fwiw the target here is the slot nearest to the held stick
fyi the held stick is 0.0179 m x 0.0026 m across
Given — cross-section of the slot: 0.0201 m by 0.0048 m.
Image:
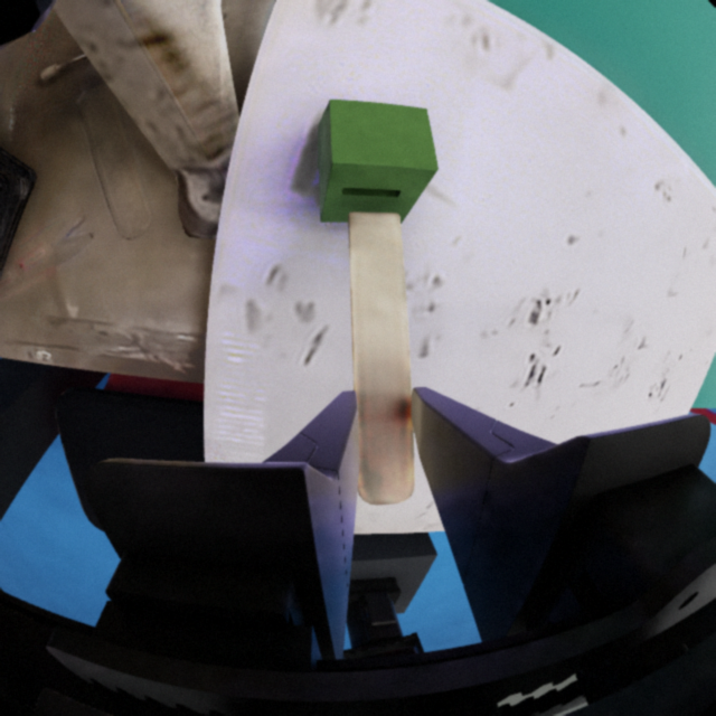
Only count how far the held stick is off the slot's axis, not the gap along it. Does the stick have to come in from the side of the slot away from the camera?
Yes

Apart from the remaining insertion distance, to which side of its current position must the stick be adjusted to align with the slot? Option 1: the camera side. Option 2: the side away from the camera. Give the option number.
1

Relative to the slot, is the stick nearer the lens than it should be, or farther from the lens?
Farther

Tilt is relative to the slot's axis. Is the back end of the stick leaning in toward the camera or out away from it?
toward

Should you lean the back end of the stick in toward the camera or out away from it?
away

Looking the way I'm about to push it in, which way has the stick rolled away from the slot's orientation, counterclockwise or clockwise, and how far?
Counterclockwise, 5°.

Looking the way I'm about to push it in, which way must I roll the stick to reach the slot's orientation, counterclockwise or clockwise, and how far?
Clockwise, 5°.
